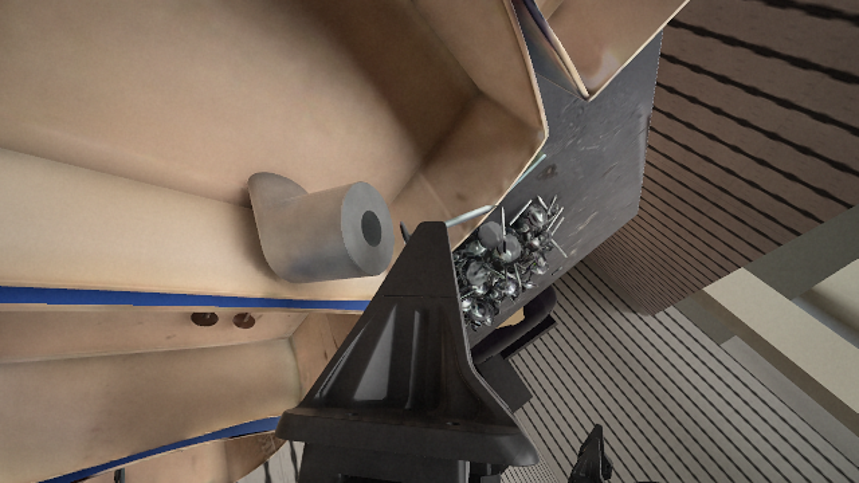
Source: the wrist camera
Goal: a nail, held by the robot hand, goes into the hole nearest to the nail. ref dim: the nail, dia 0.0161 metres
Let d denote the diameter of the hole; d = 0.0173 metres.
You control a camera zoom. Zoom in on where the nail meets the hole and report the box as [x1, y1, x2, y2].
[320, 150, 530, 360]
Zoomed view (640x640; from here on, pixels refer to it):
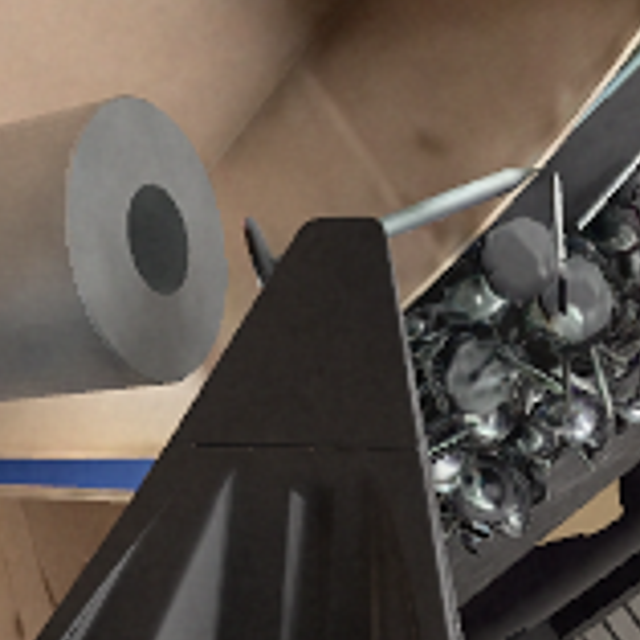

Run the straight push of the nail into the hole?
Not yet. Tilt the nail's rear end 12 degrees toward the bottom of the picture and 18 degrees to the near side, pivoting on its leading end. Shift the nail 7 mm toward the top of the picture and 9 mm to the far side. Then push it straight in.

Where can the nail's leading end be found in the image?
(258, 275)

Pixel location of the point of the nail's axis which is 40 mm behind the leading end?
(535, 169)

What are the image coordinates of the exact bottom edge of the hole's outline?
(169, 296)

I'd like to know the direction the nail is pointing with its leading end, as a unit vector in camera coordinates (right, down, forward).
[-0.93, 0.35, 0.04]

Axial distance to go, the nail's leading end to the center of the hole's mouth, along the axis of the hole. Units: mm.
19 mm

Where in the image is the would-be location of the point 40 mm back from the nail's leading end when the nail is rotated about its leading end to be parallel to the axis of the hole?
(558, 231)

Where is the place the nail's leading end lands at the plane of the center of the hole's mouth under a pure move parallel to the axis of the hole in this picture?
(137, 293)
